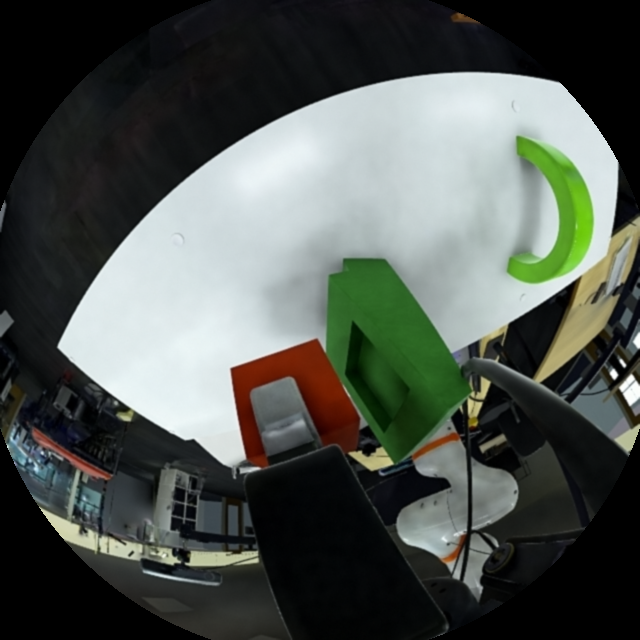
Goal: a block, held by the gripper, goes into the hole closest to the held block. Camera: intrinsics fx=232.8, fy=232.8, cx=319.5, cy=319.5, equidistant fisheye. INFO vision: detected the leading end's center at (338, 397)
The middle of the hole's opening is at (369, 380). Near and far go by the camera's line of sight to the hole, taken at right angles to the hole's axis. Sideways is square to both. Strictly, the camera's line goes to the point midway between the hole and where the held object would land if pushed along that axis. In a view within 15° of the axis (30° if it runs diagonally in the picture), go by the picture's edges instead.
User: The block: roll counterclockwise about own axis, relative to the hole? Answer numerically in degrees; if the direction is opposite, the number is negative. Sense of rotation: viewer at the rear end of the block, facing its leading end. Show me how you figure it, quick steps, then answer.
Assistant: Across its leading end, its midline runs from (322, 364) to (358, 436)
Matched to the hole, that would run from (322, 364) to (358, 436)
So it's rolled about 0°
So: 0
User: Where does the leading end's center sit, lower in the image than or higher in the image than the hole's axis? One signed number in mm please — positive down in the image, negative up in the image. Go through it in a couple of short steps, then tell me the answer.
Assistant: Leading end at (338, 397), hole at (369, 380)
Gap along the axis ≈ 22.1 mm
Pushed straight in, it lands at (371, 383)
Its miss has a component of 3.9 px down in the image
Scale that way ≈ 1.65 px/mm
Offset = 3.9 / 1.65 = 2.4 mm
So: 2.4
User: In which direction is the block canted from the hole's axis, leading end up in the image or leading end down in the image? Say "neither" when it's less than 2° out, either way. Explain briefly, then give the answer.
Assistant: Leading end at (338, 397)
50 mm back along its center line: (254, 427)
If it were straight, that would be at (252, 428)
The difference has a component of 0.1 px up in the image
At about 1.83 px/mm, that's 0.1 / 1.83 = 0.1 mm
Its rear end leans asin(0.1 / 50) = 0° that way
So: neither
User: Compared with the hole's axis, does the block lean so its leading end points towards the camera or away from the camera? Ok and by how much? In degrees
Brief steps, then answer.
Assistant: If it were straight, the block would be seen about 73° from end-on
It's seen about 81° from end-on
Its rear end leans 81 - 73 = 8° away from the camera, so its leading end points towards the camera
So: 8° towards
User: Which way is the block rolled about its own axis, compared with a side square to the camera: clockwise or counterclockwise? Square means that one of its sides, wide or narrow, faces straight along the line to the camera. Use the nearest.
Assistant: Counterclockwise
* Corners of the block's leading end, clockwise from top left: (317, 337), (361, 418), (357, 449), (325, 385)
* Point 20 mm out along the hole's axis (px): (340, 392)
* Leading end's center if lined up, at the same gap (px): (337, 394)
